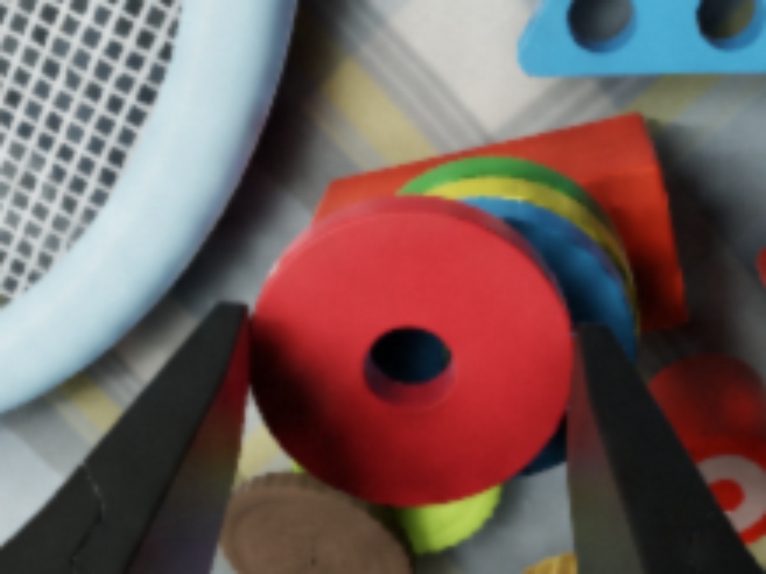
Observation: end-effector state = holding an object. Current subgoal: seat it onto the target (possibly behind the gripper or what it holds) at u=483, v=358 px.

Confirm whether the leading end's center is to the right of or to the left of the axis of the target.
left
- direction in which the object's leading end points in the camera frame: [0.07, -0.33, 0.94]
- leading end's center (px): (411, 344)
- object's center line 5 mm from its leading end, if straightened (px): (408, 362)
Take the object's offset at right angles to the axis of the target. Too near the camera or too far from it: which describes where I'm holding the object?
Too near the camera.
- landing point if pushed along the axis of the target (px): (414, 330)
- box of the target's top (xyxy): [331, 215, 637, 483]
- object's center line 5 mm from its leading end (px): (410, 360)
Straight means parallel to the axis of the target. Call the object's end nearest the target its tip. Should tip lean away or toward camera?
toward
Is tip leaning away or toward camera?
away
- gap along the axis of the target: 4 mm
